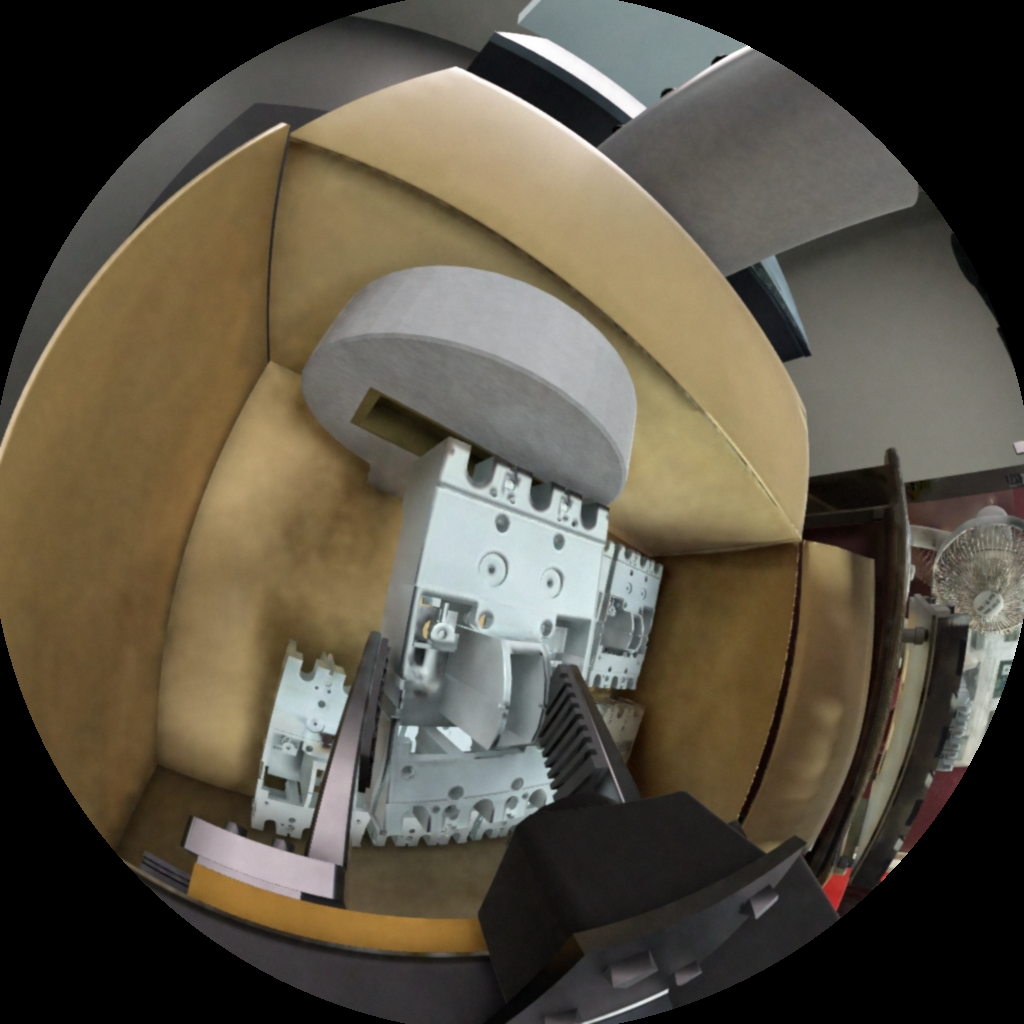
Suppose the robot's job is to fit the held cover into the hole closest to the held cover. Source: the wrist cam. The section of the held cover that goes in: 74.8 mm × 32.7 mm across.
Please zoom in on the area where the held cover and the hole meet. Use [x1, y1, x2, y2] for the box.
[310, 290, 900, 880]
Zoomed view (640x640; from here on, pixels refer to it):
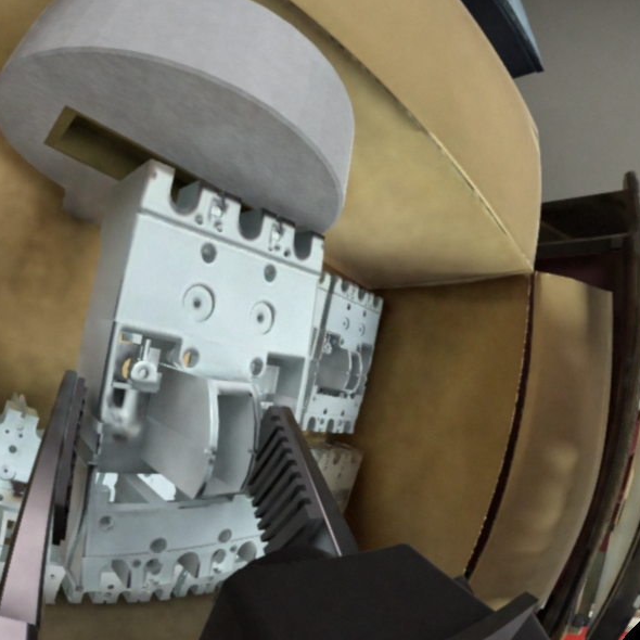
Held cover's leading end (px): [223, 211]
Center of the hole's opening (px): [155, 179]
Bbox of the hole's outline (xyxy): [54, 114, 260, 225]
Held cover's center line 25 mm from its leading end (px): [211, 279]
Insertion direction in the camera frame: [0.27, -0.92, 0.28]
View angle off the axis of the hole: 68.1 degrees
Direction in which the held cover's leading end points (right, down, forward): [0.17, -0.95, 0.26]
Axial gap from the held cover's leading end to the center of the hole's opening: 5.3 mm
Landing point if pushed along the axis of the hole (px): [226, 198]
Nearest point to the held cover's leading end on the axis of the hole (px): [151, 192]
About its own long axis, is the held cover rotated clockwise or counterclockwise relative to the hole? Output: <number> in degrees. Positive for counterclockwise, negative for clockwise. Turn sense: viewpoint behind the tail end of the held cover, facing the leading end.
+0.6
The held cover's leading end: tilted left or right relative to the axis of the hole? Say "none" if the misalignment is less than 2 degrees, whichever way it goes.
Left
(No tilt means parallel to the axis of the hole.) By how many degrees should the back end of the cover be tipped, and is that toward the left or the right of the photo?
5.9°, toward the left.
